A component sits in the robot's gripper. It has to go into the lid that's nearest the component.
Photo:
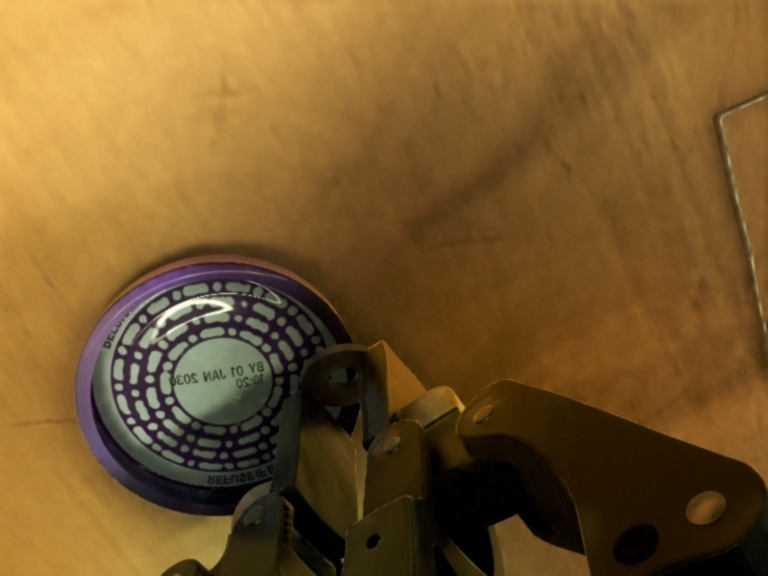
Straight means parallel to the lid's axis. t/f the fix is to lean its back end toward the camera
true
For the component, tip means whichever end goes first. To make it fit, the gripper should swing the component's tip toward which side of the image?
Right
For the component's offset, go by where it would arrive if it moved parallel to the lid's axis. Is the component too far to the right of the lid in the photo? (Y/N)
Y
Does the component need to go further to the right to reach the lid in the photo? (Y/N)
N
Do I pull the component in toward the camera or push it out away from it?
Push it out away from the camera, 4.9 mm.
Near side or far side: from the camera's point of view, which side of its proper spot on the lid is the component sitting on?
Near side
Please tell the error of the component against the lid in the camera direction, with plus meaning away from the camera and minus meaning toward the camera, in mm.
-4.9 mm
